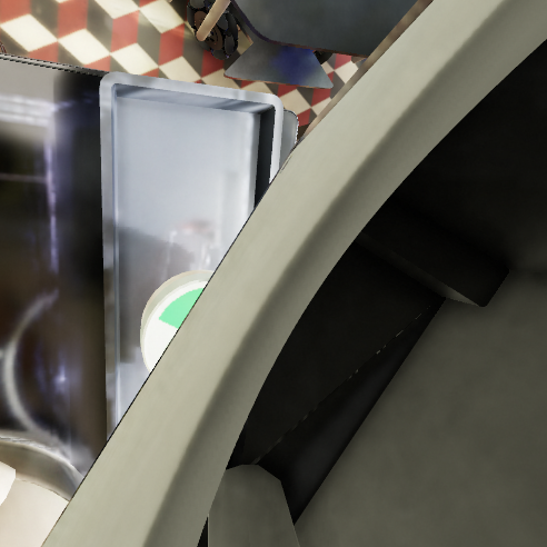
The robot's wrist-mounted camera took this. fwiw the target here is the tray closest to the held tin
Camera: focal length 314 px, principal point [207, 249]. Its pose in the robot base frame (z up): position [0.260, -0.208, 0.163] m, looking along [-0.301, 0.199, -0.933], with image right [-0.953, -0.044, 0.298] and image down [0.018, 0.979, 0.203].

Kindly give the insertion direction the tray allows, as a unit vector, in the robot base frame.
[0.00, 0.00, -1.00]
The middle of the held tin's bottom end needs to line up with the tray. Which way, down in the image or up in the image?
Down
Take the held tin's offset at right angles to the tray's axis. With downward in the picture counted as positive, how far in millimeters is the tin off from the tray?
-3.8 mm
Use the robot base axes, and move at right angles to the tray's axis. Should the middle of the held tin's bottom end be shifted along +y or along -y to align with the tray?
+y
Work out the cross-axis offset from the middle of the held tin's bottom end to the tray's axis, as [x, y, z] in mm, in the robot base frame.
[-1.5, 3.8, 0.0]
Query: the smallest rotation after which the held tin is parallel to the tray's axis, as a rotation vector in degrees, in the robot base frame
[1, -1, 0]
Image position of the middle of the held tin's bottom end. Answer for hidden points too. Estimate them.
[197, 322]
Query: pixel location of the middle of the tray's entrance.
[191, 316]
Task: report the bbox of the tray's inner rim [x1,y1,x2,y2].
[110, 82, 275, 503]
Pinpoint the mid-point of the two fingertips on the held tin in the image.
[211, 332]
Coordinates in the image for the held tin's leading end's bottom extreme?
[197, 371]
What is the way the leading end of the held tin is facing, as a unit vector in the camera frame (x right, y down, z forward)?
[-0.28, -0.22, 0.94]
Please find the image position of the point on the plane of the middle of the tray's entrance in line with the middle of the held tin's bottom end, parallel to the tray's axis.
[189, 310]
